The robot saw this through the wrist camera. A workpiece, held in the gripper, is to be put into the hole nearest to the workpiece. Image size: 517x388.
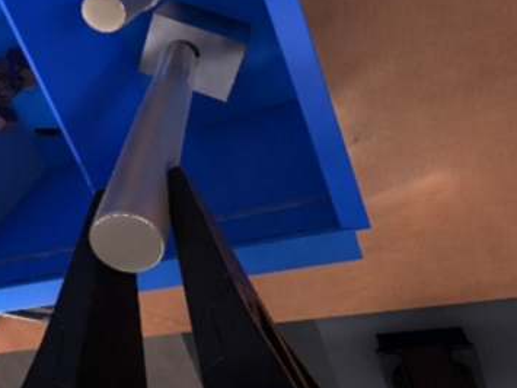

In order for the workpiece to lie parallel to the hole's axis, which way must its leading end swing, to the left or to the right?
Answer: Right
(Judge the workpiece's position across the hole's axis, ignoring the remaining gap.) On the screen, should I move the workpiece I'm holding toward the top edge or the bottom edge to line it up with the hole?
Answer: bottom
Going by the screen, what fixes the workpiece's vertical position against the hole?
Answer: Bring it lower
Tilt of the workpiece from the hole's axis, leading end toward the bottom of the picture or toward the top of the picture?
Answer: Up
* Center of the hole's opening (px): (182, 56)
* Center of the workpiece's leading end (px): (178, 57)
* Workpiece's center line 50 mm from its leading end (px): (167, 95)
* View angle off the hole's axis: 19 degrees
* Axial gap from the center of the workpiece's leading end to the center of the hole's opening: 15.8 mm
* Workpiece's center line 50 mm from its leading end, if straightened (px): (157, 91)
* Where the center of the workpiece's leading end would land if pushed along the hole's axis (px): (183, 49)
